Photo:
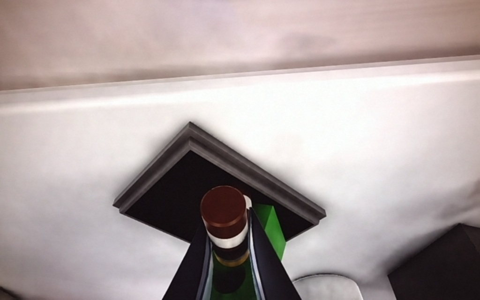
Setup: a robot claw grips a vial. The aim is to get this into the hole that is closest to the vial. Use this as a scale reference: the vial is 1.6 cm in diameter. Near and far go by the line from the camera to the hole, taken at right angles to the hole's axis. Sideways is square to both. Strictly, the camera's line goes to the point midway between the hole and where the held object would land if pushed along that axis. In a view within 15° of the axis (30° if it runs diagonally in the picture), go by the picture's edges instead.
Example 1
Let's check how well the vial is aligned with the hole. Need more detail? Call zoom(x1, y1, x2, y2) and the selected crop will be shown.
zoom(150, 140, 310, 300)
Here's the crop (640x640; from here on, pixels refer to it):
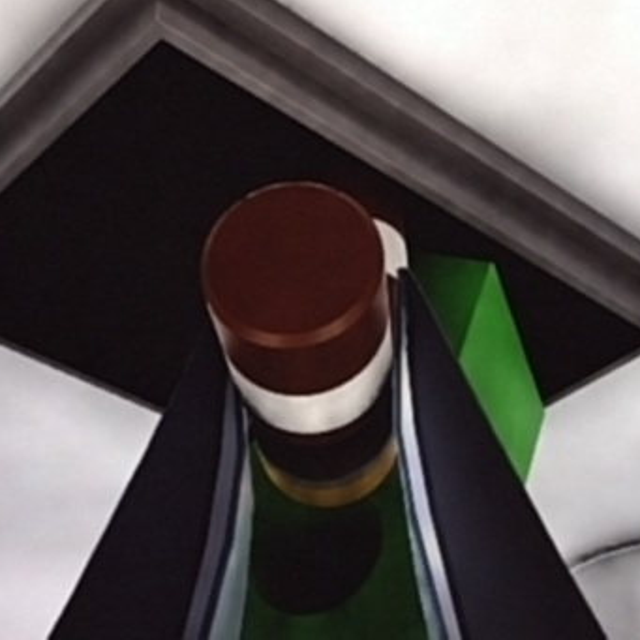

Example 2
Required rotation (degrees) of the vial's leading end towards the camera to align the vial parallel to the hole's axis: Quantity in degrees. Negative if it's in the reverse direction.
15

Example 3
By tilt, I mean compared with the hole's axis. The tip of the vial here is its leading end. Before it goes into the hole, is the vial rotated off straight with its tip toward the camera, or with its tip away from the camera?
It's rotated with its tip away from the camera.

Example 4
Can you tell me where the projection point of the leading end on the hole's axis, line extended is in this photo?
(250, 448)

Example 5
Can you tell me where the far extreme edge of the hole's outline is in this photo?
(279, 484)

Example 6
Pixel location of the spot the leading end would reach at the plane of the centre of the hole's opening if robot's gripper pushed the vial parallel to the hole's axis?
(382, 528)

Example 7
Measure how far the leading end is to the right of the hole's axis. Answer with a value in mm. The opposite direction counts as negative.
8.2

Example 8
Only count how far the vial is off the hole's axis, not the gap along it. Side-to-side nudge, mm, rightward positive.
-8.2 mm

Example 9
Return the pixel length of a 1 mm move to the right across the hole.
8.1

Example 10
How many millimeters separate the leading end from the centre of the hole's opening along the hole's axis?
23.1 mm

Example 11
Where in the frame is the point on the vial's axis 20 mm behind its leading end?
(313, 363)

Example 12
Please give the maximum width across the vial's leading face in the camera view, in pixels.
142

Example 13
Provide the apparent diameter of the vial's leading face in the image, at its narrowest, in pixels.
136

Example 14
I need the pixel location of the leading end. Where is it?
(328, 435)

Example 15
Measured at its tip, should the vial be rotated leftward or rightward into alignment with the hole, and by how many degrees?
Rightward, 6°

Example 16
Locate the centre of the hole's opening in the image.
(311, 539)

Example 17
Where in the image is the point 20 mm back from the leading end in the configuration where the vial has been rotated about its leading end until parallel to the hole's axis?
(271, 337)
